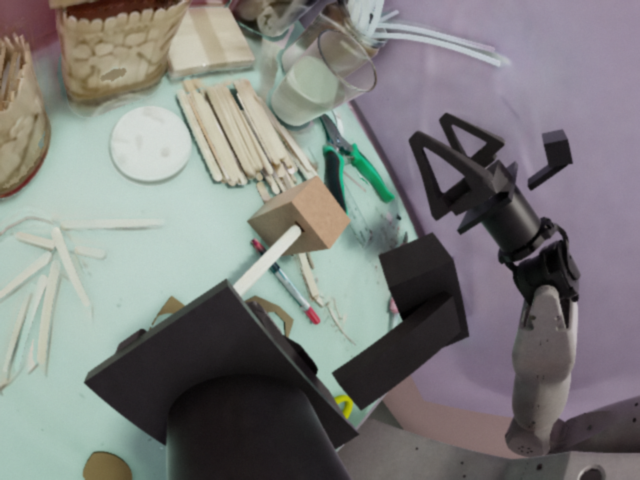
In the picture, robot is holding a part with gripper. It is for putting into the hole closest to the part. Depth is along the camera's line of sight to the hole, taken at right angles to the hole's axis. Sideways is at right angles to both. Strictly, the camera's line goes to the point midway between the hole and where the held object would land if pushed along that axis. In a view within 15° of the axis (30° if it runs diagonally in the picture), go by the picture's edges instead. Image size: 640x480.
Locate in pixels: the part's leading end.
[298, 227]
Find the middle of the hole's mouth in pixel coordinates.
[299, 226]
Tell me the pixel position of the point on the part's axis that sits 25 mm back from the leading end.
[281, 245]
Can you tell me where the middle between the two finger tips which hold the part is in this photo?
[222, 308]
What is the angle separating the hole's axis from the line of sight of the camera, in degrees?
59
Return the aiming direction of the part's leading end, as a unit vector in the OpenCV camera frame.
[0.52, -0.60, 0.61]
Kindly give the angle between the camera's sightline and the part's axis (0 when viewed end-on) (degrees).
53
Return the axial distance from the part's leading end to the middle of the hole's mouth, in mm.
1
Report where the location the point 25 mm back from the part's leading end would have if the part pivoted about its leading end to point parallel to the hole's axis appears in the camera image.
[281, 248]
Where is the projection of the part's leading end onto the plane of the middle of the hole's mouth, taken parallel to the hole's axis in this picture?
[299, 226]
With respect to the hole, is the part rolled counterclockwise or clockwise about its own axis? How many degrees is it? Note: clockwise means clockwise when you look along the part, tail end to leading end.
Hard to tell from this view: probably between 19° clockwise and 19° counterclockwise. A closer look or another angle would help.
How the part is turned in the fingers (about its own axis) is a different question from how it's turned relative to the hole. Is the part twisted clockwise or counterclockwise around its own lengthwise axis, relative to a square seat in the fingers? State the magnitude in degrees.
Hard to tell from this view: probably between 2° clockwise and 36° counterclockwise. I'd look again from closer, or from another side.
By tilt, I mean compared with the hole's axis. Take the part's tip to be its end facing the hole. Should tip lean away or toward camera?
toward
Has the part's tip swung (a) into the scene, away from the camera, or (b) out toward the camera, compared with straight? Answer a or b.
a
